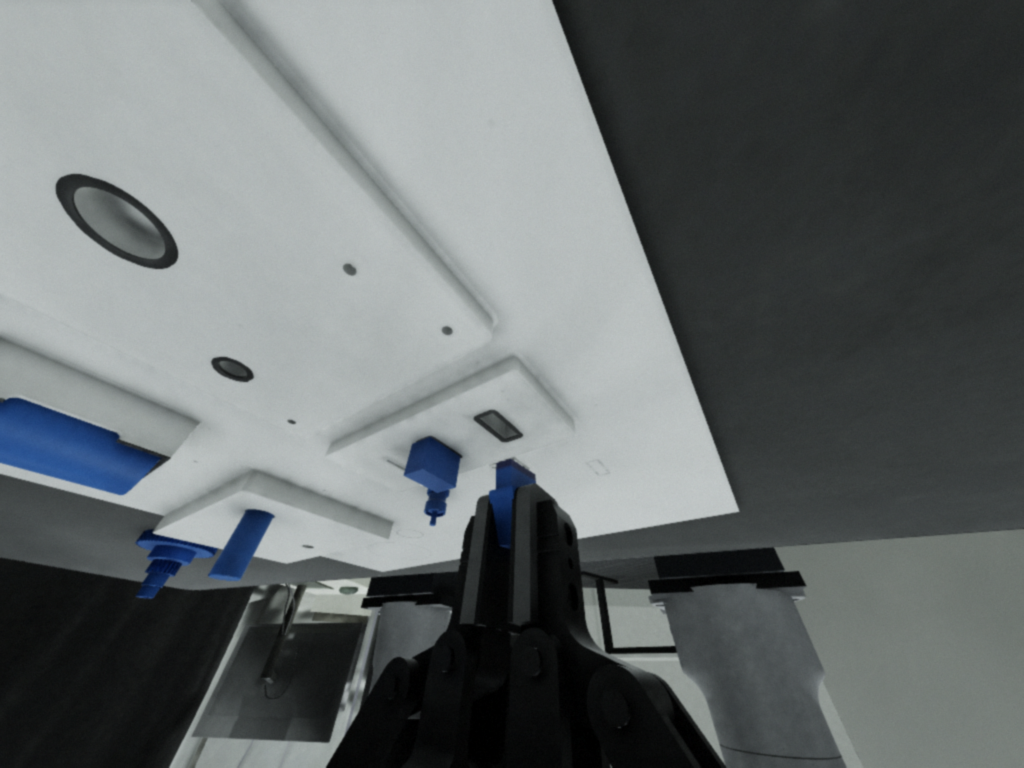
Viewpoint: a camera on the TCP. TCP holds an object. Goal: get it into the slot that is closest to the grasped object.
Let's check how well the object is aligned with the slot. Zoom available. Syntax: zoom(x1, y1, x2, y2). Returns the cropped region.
zoom(440, 380, 570, 510)
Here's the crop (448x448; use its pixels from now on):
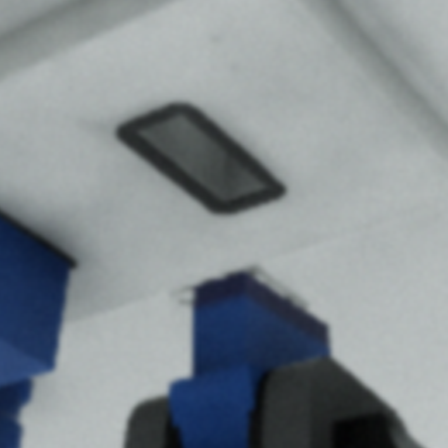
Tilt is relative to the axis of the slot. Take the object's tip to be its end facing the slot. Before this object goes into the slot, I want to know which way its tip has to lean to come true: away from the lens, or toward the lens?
Away from the lens
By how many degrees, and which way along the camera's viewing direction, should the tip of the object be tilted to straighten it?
5° away from the camera
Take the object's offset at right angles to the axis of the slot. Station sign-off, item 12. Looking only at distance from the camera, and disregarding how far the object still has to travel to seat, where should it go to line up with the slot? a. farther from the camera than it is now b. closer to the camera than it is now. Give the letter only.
a
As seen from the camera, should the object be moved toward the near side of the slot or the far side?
far
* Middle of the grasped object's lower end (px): [263, 306]
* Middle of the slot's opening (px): [203, 162]
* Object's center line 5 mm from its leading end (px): [264, 351]
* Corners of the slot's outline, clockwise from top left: [132, 133], [182, 113], [271, 190], [223, 207]
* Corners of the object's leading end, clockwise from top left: [193, 285], [244, 270], [329, 326], [281, 338]
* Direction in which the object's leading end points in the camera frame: [-0.01, -0.79, 0.61]
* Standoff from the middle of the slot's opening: 0.0214 m
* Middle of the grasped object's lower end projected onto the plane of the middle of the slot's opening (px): [265, 145]
